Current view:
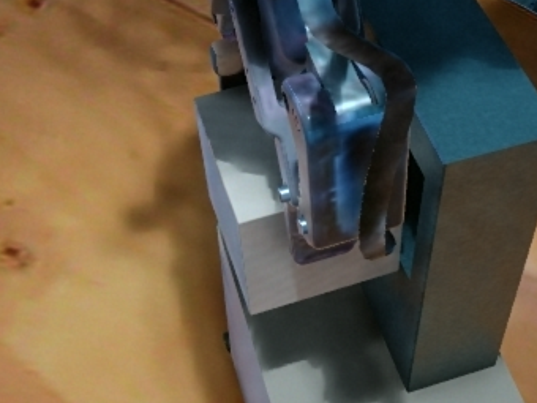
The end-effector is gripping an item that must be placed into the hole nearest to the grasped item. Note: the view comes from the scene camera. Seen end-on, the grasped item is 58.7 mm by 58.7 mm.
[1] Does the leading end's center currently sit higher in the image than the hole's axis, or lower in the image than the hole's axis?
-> higher
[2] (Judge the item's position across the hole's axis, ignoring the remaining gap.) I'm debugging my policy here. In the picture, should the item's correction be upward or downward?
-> Downward
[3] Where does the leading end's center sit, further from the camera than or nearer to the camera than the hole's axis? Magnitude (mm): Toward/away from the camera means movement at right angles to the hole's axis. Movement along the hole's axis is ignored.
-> 9.7 mm further
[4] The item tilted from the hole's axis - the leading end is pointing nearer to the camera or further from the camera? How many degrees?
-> 1° nearer
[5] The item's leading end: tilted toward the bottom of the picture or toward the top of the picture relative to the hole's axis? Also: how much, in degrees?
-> 1° up
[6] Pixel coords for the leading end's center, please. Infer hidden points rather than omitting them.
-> x=373, y=165
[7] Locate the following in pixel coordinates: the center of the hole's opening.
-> x=384, y=167
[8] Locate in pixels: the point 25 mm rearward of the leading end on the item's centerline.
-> x=309, y=183
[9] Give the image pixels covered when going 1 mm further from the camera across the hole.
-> 0.8
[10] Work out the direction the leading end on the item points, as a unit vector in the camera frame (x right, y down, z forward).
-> [0.95, -0.26, 0.19]
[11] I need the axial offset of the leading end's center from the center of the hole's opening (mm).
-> 1.3
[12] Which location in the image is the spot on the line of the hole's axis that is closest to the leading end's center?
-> x=381, y=168
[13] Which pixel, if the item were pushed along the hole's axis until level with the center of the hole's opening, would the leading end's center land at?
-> x=376, y=164
